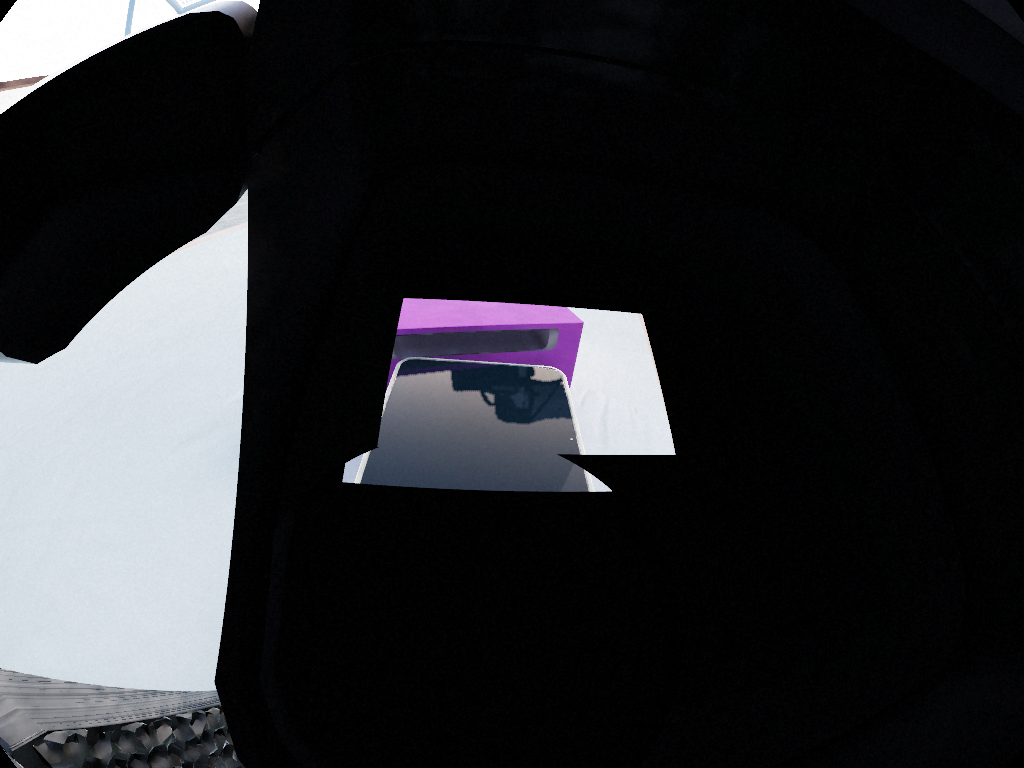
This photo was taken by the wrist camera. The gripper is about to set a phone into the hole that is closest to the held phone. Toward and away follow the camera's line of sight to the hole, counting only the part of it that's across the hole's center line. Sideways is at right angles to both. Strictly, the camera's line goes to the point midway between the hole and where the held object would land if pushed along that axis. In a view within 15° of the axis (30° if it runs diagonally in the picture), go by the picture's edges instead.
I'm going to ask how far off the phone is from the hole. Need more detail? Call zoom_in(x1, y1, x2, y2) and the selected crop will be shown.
zoom_in(330, 280, 630, 580)
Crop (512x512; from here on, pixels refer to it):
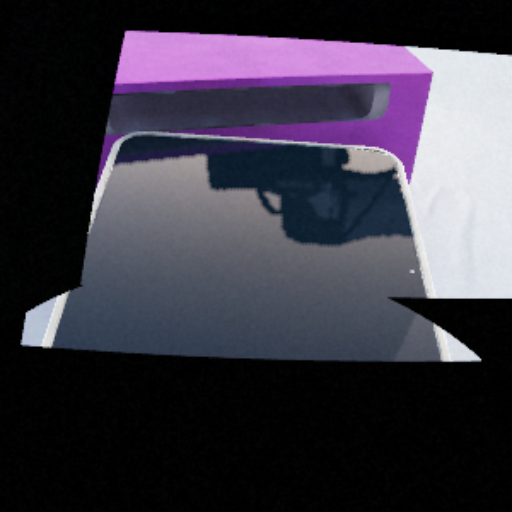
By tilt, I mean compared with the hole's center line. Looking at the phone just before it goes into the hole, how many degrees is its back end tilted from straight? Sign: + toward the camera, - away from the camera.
+7°
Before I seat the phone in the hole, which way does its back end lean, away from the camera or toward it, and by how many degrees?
Toward the camera, by 7 degrees.
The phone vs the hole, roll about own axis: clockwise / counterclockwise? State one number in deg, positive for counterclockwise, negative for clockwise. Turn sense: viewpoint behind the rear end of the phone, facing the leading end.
1
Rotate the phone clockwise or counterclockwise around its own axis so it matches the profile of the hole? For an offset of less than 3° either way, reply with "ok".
ok
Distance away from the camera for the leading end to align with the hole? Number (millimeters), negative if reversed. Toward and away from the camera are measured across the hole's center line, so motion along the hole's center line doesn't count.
-7.1
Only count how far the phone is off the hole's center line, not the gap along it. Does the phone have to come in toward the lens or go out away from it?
in
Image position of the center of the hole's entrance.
(246, 107)
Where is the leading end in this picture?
(258, 152)
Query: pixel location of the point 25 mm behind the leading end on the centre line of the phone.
(255, 203)
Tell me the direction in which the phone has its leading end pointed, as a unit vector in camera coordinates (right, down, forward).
[-0.03, -0.54, 0.84]
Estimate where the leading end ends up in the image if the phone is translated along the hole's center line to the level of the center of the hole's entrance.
(246, 130)
